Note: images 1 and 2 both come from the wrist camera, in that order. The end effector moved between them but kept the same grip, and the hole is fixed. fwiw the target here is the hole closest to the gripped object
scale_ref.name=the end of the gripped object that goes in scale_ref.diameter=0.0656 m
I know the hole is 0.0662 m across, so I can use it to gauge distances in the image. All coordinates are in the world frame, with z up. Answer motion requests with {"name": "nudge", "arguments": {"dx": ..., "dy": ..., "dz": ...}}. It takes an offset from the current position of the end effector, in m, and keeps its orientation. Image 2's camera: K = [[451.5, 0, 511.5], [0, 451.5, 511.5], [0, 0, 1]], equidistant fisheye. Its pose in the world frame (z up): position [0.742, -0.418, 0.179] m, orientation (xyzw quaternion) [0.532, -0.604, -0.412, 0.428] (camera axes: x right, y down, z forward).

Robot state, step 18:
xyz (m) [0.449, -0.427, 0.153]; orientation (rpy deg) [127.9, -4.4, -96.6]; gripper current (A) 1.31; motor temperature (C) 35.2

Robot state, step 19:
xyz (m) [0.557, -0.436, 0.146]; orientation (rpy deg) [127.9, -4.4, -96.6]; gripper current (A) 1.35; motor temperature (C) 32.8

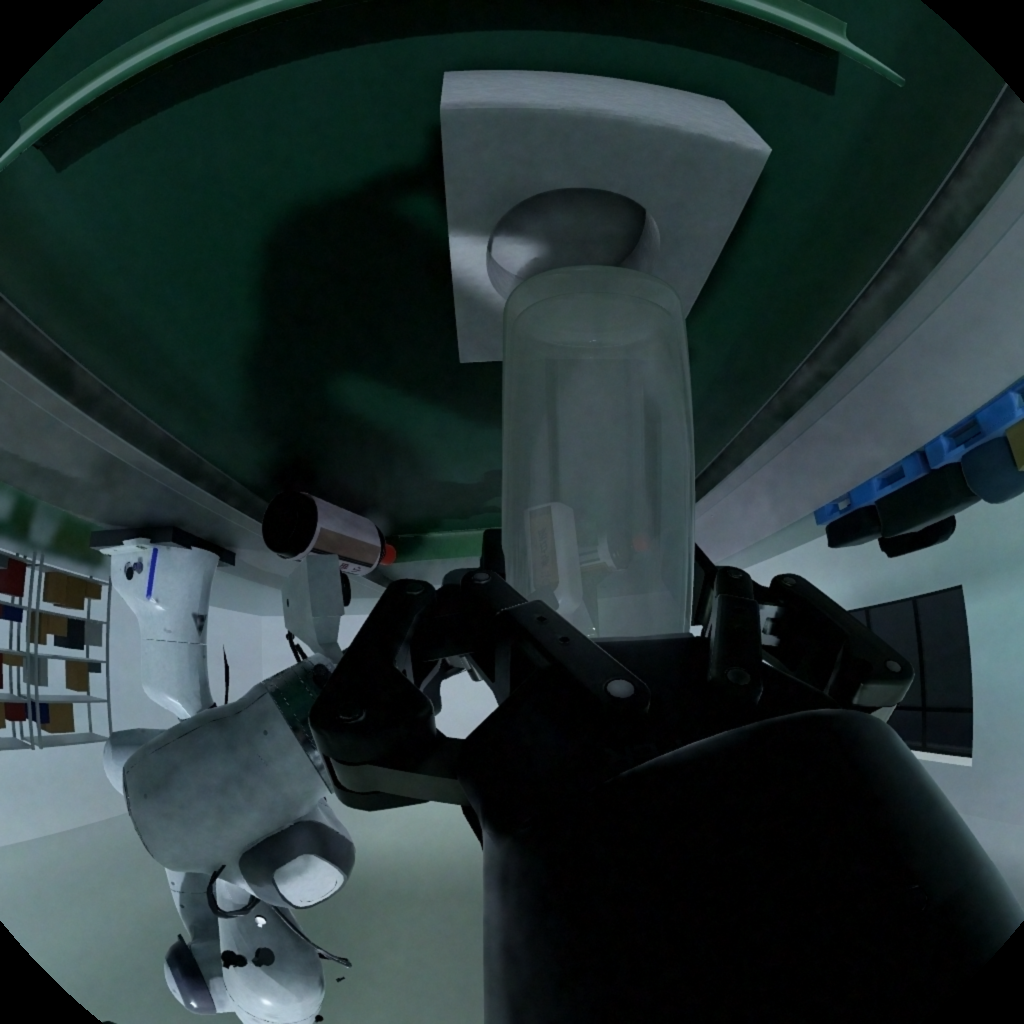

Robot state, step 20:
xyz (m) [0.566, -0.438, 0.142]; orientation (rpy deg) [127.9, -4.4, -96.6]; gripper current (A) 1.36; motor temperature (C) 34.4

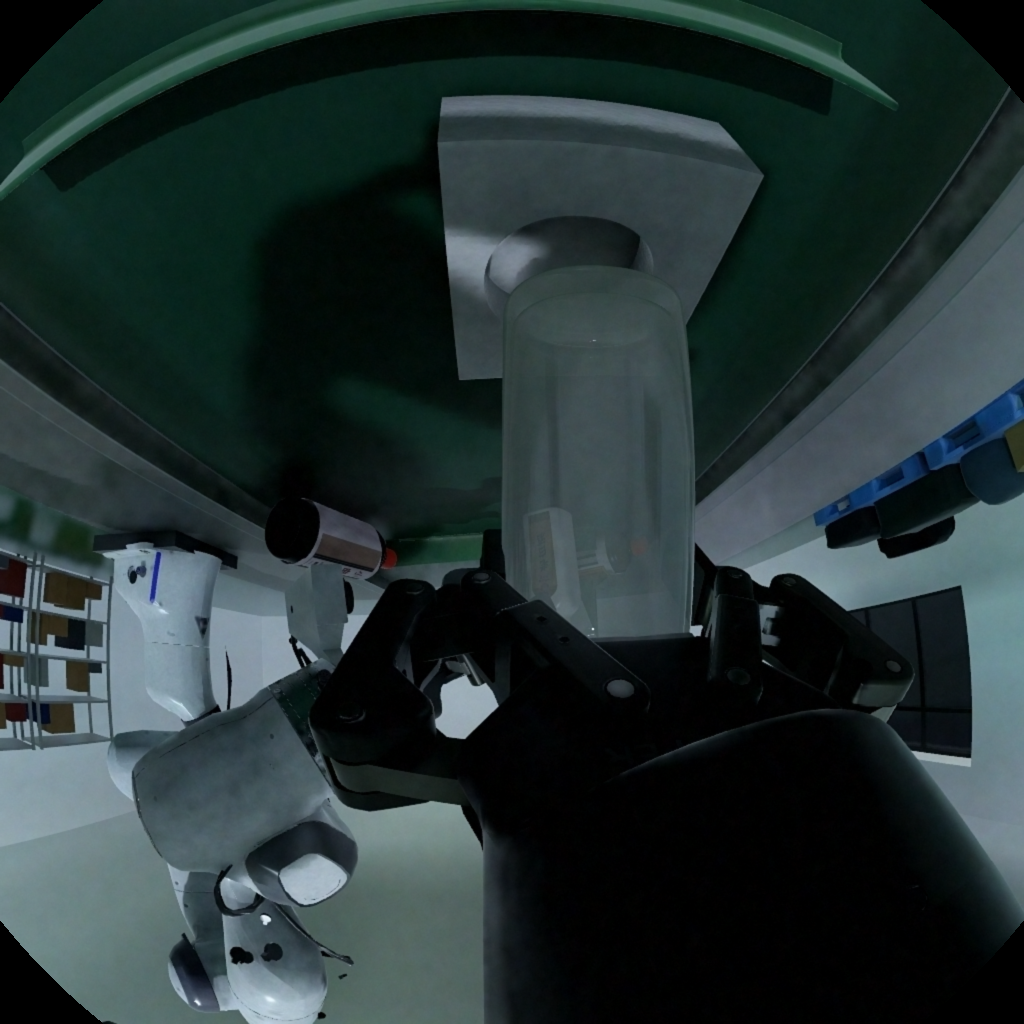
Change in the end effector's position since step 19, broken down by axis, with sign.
[0.009, -0.002, -0.004]

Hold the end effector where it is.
{"name": "nudge", "arguments": {"dx": 0.000, "dy": 0.000, "dz": 0.000}}

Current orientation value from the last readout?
[127.9, -4.4, -96.6]

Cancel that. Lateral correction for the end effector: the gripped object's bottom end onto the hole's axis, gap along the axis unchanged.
{"name": "nudge", "arguments": {"dx": -0.001, "dy": 0.006, "dz": 0.000}}
